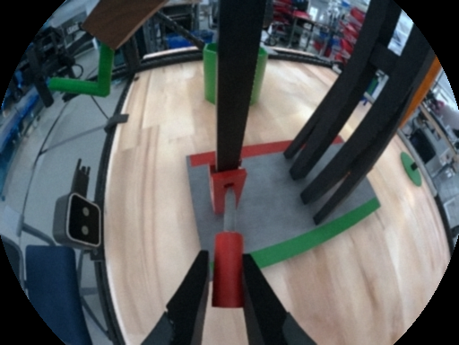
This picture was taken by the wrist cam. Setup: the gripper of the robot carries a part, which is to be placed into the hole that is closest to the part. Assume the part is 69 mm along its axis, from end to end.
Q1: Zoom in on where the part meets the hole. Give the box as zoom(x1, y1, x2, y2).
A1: zoom(180, 150, 280, 250)
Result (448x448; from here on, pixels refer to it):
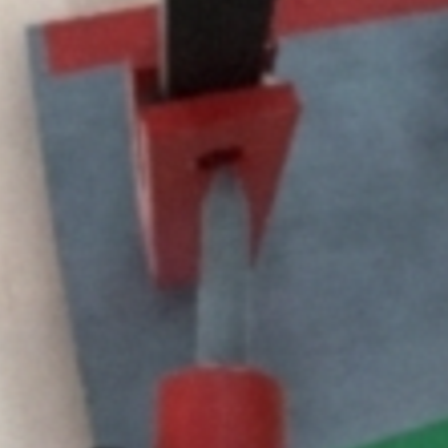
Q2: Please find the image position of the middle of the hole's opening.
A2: (221, 163)
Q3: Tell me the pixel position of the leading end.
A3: (226, 170)
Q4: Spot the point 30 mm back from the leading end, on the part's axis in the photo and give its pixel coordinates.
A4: (222, 367)
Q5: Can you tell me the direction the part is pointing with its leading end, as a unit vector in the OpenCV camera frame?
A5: [0.02, -0.70, 0.71]
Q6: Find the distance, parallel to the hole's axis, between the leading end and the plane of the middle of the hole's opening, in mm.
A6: 3.9 mm
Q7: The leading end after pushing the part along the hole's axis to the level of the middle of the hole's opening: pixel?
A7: (219, 146)
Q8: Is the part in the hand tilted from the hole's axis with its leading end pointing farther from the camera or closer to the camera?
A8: farther
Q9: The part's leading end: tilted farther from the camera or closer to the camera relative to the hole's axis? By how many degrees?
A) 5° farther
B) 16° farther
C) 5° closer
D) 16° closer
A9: B
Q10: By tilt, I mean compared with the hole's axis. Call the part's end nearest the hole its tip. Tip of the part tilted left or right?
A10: Right
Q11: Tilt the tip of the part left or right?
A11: Left
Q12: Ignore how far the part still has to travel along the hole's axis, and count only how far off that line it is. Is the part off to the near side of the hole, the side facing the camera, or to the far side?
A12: near
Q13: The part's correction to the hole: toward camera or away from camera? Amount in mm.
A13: Away from camera, 5.4 mm.
